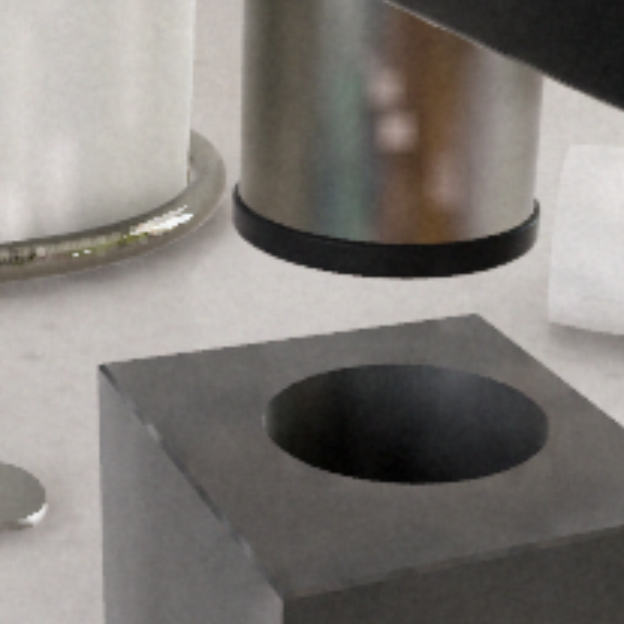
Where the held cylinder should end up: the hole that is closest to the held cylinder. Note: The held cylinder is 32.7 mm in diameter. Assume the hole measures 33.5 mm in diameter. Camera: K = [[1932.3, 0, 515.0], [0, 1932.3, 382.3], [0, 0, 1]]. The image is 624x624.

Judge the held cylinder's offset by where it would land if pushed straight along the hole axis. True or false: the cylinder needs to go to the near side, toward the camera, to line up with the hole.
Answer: False

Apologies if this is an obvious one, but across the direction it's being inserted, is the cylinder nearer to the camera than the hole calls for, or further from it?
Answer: nearer

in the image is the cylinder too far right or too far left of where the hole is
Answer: too far left
